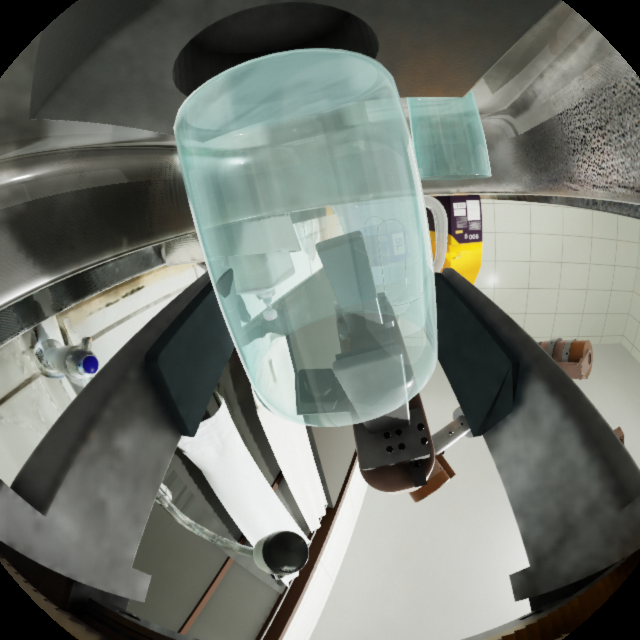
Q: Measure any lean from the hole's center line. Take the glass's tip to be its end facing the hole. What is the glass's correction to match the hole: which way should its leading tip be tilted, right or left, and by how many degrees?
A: Right, 3.6 degrees

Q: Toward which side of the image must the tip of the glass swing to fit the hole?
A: Right

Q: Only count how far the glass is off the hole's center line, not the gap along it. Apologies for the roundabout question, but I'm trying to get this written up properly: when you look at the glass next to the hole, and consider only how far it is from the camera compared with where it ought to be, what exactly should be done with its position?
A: Move it farther from the camera

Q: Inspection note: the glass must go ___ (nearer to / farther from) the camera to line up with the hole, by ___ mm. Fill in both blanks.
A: Farther from, 6.1 mm

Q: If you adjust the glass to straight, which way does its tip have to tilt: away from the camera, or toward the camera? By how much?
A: Away from the camera, 3.9 degrees
